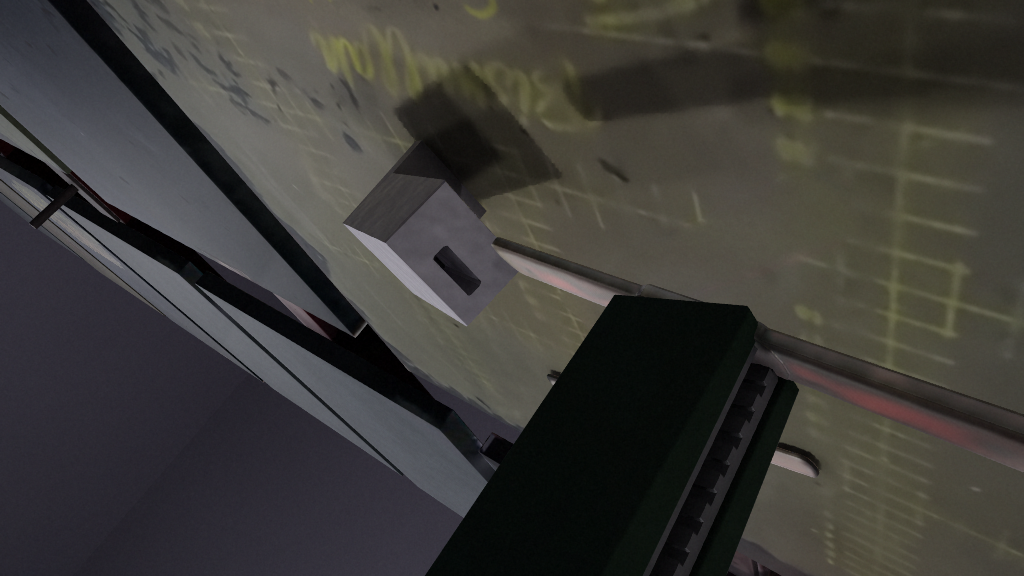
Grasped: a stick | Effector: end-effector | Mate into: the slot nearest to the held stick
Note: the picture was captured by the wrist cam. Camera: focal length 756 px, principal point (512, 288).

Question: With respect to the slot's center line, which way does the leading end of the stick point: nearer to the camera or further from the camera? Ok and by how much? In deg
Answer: nearer, 9°
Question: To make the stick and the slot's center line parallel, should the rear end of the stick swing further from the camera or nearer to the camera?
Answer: nearer
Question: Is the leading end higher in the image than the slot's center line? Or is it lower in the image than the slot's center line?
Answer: higher
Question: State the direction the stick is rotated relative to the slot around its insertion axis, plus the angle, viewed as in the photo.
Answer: counterclockwise, 5°
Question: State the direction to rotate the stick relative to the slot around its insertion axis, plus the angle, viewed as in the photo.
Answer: clockwise, 5°
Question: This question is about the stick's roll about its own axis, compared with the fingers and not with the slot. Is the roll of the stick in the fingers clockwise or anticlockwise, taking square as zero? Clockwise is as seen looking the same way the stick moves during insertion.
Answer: anticlockwise
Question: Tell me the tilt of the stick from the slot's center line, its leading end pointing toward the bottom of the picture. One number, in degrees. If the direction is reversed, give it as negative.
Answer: -1
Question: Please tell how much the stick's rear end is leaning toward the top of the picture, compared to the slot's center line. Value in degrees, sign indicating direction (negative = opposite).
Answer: -1
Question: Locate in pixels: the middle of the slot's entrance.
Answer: (457, 270)
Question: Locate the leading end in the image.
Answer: (503, 253)
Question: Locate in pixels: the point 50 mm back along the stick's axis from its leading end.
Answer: (668, 313)
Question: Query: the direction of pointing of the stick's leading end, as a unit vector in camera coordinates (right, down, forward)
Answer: [-0.53, -0.23, 0.82]
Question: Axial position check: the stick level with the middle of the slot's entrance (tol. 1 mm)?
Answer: no
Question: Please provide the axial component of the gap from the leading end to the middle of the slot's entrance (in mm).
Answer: 22 mm
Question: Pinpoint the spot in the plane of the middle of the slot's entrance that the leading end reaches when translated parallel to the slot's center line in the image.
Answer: (467, 241)
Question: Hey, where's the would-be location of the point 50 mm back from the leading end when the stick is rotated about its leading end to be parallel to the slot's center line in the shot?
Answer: (631, 294)
